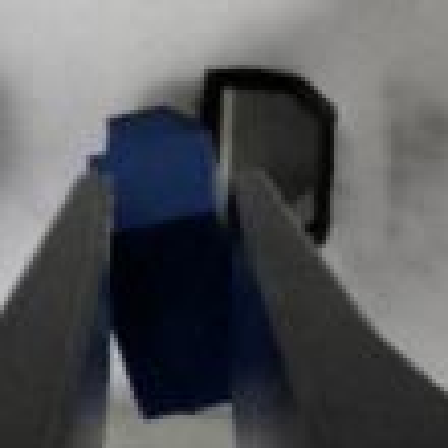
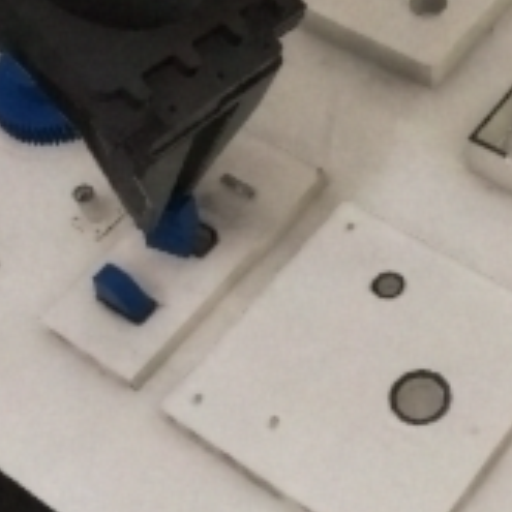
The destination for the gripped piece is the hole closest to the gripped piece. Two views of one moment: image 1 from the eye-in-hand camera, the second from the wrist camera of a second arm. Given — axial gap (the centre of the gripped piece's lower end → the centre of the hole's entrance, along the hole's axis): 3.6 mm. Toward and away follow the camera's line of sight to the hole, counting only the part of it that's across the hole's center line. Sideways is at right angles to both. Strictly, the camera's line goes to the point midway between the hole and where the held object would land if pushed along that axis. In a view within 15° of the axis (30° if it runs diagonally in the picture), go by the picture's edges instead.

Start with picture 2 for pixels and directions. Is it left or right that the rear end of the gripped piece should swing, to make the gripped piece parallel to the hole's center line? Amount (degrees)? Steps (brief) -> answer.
Leading end at (173, 245)
10 mm back along its center line: (168, 226)
If it were straight, that would be at (164, 229)
The difference has a component of 4.8 px right
At about 2.69 px/mm, that's 4.8 / 2.69 = 1.8 mm
Its rear end leans asin(1.8 / 10) = 10° that way, so its leading end points left
Final answer: left, 10°
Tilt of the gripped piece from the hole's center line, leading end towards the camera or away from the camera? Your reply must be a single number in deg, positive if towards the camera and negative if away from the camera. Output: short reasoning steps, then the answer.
If it were straight, the gripped piece would be seen about 40° from end-on
It's seen about 47° from end-on
Its rear end leans 47 - 40 = 7° away from the camera, so its leading end points towards the camera
Final answer: +7
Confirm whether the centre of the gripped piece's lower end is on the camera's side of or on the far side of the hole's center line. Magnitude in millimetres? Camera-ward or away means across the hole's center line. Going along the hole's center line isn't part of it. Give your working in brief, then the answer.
Picture 2: leading end at (173, 245), hole at (191, 234)
Picture 1: leading end at (172, 181), hole at (267, 171)
Let g be the gap along the axis, d the offset away from picture 2's camera, and s the offset to the right in picture 2
s ≈ -8.1 mm
In picture 2 it looks -1.0 mm out along the axis: 0.65 g + 0.76 d + 0.01 s = -1.0
In picture 1 it looks 3.4 mm out along the axis: 0.51 g - 0.83 d + 0.25 s = 3.4
Solving: g = 3.6 mm, d = -4.3 mm
Final answer: camera's side, 4.3 mm
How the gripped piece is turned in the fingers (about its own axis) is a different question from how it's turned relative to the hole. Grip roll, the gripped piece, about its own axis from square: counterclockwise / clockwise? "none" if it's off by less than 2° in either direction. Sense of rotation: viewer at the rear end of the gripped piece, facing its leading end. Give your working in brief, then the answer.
Across its leading end, its midline runs from (152, 239) to (193, 251)
Square in the fingers, that would run from (156, 235) to (189, 254)
So it's rolled about 15° counterclockwise
Final answer: counterclockwise
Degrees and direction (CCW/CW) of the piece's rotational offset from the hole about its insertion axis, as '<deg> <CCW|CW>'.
16 CCW
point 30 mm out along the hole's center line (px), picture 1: (221, 340)
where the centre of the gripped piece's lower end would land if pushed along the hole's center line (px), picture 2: (175, 250)
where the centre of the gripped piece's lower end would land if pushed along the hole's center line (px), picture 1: (179, 163)
